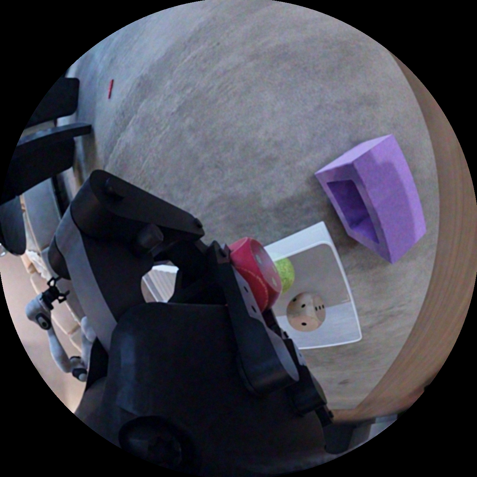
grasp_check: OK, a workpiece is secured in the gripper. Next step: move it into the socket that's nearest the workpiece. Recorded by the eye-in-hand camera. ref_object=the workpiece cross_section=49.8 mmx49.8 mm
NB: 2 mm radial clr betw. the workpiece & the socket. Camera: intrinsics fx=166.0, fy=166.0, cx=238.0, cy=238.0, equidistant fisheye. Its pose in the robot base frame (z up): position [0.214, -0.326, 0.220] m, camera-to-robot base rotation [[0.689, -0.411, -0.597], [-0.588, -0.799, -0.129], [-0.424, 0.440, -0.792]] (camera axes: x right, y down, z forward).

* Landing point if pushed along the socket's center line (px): [357, 204]
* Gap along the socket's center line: 82.7 mm
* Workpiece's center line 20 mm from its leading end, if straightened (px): [246, 277]
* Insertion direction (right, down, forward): [0.79, -0.54, -0.29]

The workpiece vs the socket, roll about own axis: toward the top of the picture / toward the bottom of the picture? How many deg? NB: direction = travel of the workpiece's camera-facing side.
Up, 1°

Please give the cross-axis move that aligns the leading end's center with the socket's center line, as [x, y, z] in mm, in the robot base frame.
[-5.2, -6.2, -14.5]

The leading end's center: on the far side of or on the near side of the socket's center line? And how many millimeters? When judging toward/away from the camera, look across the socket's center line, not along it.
Can't tell exactly from this view: probably between 22.0 mm to the near side and 12.0 mm to the near side. A closer look or another angle would help.
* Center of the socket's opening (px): [351, 209]
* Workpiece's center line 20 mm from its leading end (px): [245, 276]

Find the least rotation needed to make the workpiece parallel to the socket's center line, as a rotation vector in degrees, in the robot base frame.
[0, 2, 1]
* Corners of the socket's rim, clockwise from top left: [325, 182], [352, 179], [380, 245], [350, 228]
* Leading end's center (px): [267, 264]

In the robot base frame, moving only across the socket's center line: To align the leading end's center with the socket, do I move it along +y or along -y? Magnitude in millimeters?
-y, 6.2 mm
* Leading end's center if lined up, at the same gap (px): [271, 262]
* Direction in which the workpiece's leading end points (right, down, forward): [0.80, -0.51, -0.32]
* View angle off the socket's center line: 69°
